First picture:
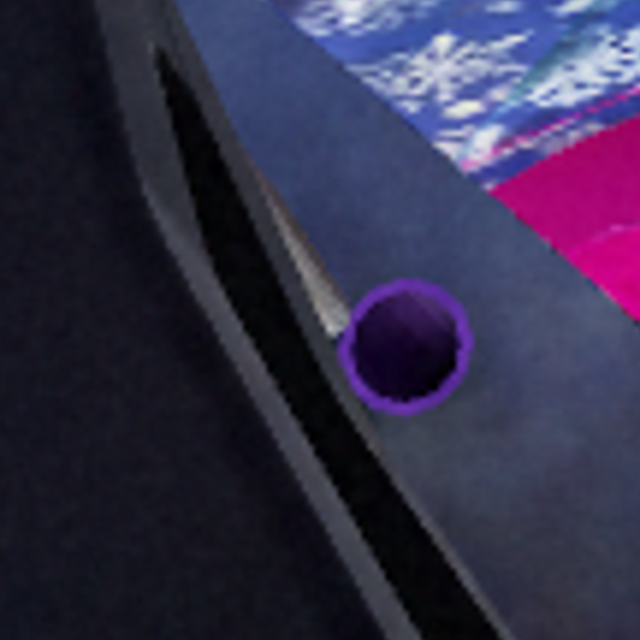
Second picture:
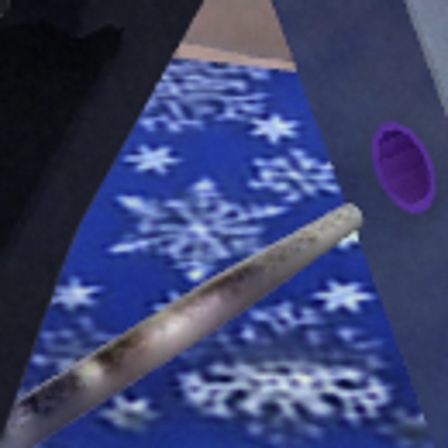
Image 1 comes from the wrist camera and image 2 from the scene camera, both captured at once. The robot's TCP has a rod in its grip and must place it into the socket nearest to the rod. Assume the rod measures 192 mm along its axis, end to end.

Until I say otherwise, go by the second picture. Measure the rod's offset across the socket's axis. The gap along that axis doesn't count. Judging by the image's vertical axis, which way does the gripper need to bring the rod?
Up
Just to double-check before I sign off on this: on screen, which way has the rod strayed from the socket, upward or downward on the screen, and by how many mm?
Downward, 2 mm
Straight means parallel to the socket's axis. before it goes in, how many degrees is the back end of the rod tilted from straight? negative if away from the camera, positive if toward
-5.3°
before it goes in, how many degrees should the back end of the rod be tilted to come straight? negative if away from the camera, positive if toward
+5.3°
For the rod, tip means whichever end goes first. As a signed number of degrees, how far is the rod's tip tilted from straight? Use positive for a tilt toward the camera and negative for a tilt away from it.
+5.3°
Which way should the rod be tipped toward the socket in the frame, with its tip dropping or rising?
dropping
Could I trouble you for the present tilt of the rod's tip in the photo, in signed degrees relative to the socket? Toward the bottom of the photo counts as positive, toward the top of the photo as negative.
-7.7°
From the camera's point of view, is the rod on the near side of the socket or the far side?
The near side.
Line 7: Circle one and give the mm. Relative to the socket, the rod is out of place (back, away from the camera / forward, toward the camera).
Forward, toward the camera, 2 mm
